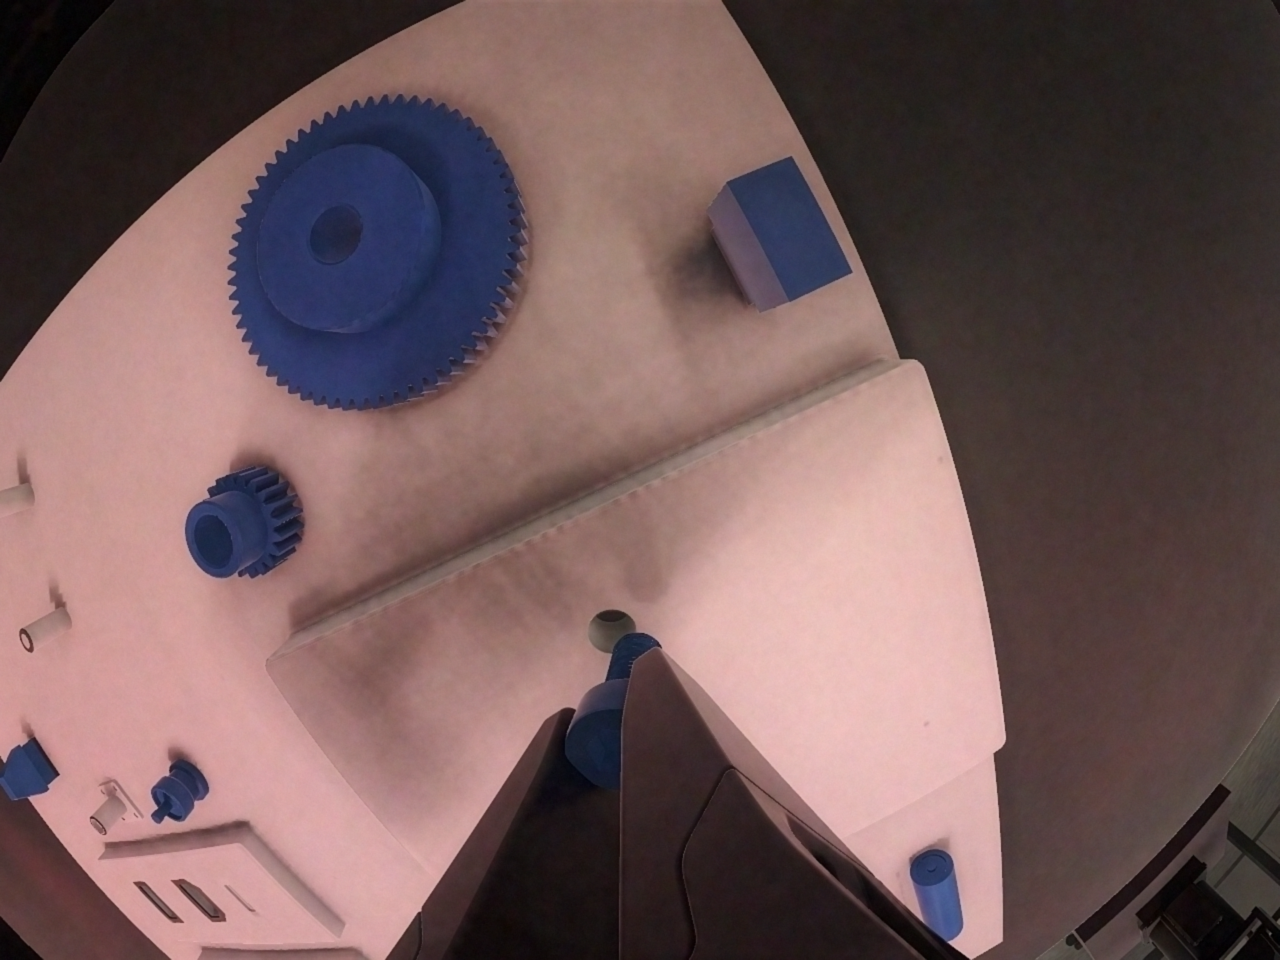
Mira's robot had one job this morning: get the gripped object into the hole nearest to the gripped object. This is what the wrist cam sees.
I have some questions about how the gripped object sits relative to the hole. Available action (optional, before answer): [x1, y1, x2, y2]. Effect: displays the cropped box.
[540, 550, 700, 710]
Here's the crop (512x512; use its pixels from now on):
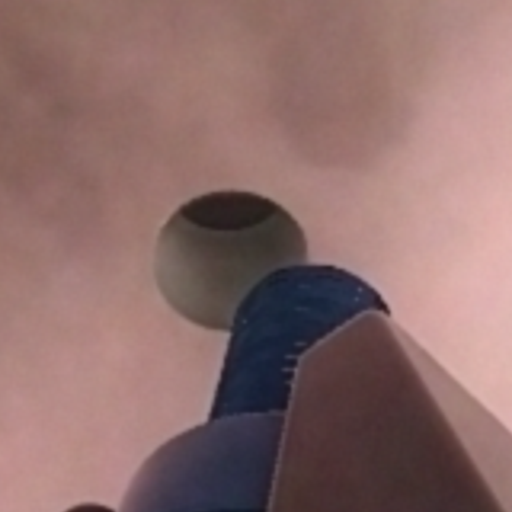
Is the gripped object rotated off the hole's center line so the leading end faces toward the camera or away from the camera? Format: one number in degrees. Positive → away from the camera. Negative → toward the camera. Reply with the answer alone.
3
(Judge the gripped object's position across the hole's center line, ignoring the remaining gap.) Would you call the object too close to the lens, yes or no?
Yes
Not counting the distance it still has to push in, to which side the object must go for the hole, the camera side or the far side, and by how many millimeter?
To the far side, 1 mm.
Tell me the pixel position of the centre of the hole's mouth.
(230, 263)
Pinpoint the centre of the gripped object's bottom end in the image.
(314, 332)
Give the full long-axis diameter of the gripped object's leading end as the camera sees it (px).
161 px
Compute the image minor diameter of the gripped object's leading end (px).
139 px
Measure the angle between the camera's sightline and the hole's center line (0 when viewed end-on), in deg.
26°
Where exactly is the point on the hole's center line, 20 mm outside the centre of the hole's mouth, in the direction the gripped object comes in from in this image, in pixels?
(238, 443)
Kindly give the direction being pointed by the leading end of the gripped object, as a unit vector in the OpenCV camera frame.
[0.08, -0.15, 0.99]
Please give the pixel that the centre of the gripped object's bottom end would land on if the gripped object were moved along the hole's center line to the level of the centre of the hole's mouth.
(302, 236)
